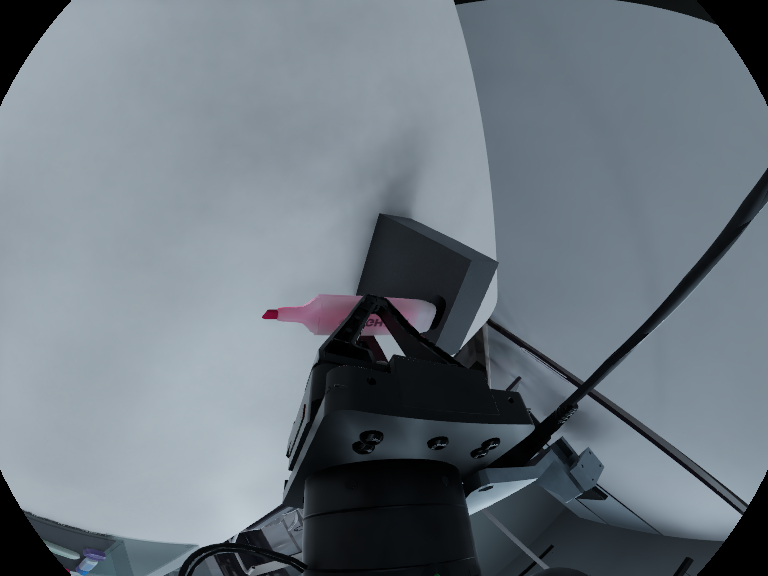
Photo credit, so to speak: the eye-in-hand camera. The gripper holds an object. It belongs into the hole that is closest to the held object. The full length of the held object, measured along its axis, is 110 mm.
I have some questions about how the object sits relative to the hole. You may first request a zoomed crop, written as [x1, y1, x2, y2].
[330, 210, 530, 410]
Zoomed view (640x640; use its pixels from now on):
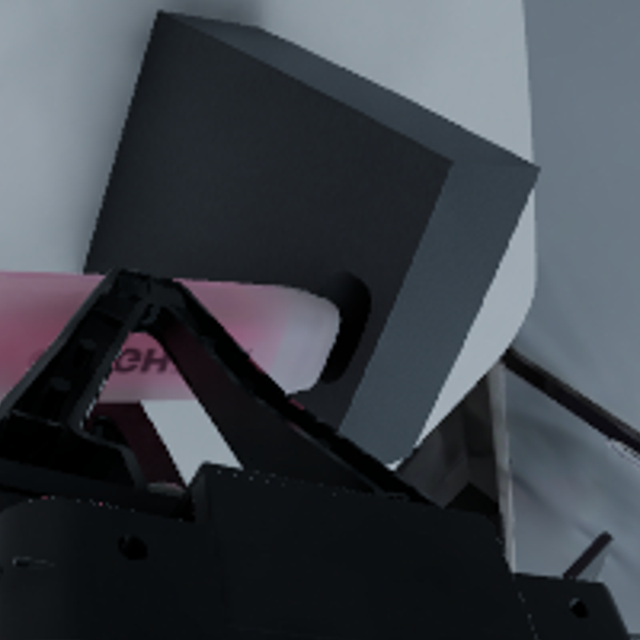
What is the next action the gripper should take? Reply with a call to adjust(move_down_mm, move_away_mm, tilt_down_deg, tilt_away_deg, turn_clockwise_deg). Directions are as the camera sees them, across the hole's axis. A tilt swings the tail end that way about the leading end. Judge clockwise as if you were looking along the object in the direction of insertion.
adjust(-3.0, 2.1, 8, -8, 0)
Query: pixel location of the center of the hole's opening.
[333, 327]
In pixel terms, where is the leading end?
[316, 343]
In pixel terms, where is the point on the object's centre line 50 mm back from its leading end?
[111, 341]
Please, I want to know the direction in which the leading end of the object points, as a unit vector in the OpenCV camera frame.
[0.84, 0.07, 0.53]
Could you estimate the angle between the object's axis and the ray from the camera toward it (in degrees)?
49°
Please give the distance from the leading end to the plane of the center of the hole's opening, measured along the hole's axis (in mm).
9.2 mm
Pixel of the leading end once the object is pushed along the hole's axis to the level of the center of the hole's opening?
[343, 339]
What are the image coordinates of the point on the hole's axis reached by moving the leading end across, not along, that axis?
[307, 331]
